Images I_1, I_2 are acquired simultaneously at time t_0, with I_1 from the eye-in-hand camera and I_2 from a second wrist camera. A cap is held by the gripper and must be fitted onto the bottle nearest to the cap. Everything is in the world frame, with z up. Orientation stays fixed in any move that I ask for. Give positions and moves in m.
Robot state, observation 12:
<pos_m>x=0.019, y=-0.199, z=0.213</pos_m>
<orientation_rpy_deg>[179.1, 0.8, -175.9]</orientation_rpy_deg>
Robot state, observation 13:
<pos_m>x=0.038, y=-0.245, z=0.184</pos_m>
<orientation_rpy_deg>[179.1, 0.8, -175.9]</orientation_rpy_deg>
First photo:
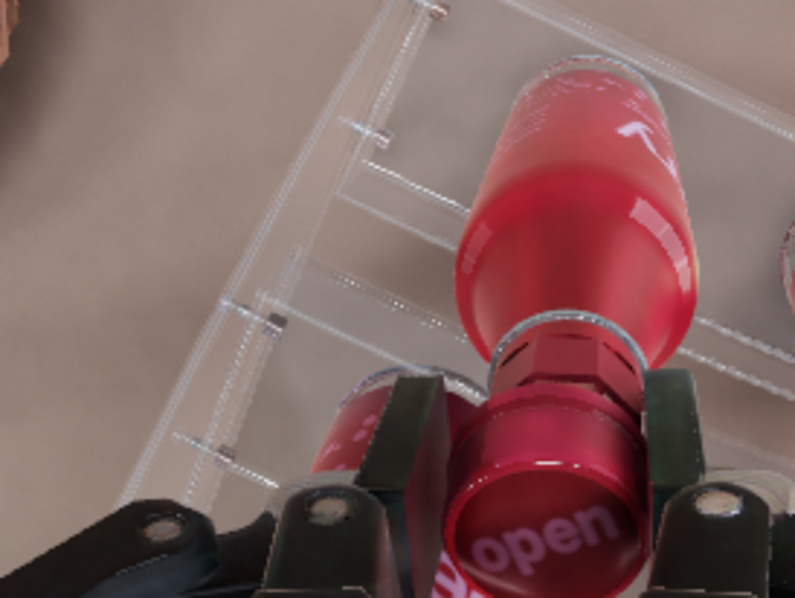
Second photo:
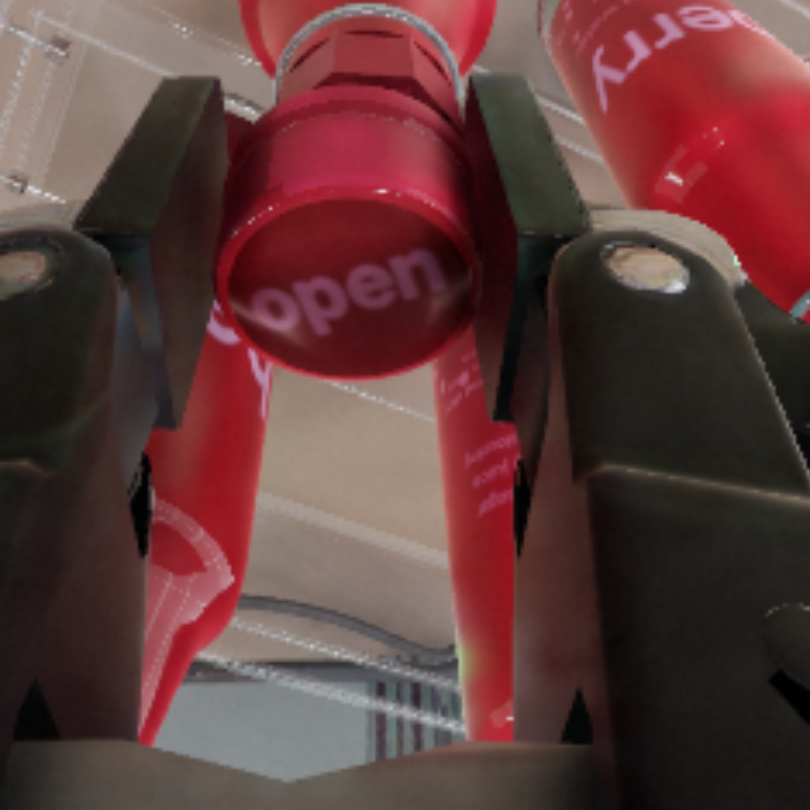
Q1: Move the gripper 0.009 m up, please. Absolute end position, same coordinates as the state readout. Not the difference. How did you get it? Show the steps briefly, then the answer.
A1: Now at x=0.038, y=-0.245, z=0.184
Move by x=0.000, y=0.000, z=0.009
x: 0.038 + 0.000 = 0.038
y: -0.245 + 0.000 = -0.245
z: 0.184 + 0.009 = 0.193
Answer: x=0.038, y=-0.245, z=0.193

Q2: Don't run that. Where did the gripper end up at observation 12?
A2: x=0.019, y=-0.199, z=0.213
